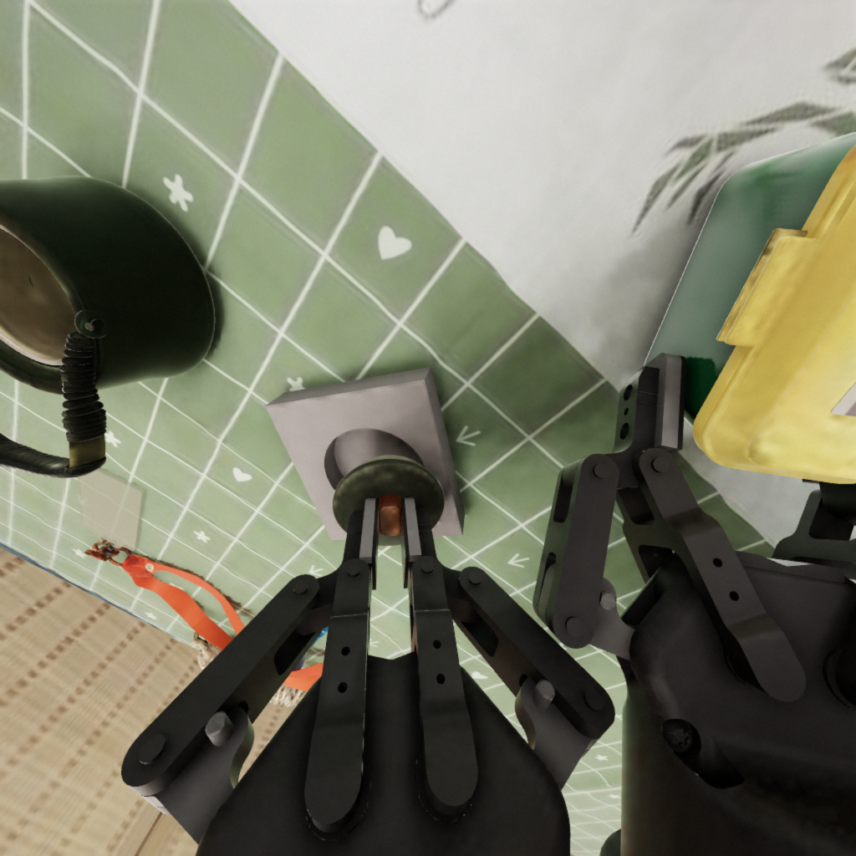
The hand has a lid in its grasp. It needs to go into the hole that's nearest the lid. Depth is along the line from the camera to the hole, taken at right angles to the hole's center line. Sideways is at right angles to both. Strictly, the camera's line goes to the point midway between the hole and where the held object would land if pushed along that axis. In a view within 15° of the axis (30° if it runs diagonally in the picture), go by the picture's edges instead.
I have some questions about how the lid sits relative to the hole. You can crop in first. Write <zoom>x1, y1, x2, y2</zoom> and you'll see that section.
<zoom>290, 350, 520, 580</zoom>
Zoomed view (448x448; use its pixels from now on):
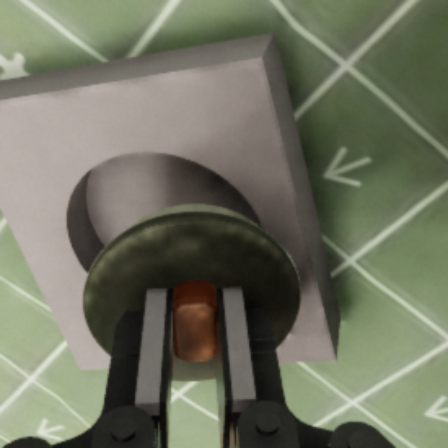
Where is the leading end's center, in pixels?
(194, 273)
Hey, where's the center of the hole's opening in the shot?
(165, 243)
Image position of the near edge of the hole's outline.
(200, 164)
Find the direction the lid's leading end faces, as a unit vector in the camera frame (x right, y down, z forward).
[-0.11, -0.49, 0.87]
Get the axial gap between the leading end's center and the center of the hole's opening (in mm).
7.6
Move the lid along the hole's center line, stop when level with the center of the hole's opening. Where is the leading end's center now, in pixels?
(200, 256)
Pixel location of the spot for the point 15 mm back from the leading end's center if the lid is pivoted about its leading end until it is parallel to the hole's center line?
(178, 308)
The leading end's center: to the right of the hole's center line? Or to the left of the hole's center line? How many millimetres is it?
11.4 mm right
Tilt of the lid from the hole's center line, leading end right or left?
left
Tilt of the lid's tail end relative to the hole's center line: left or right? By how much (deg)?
15 deg right
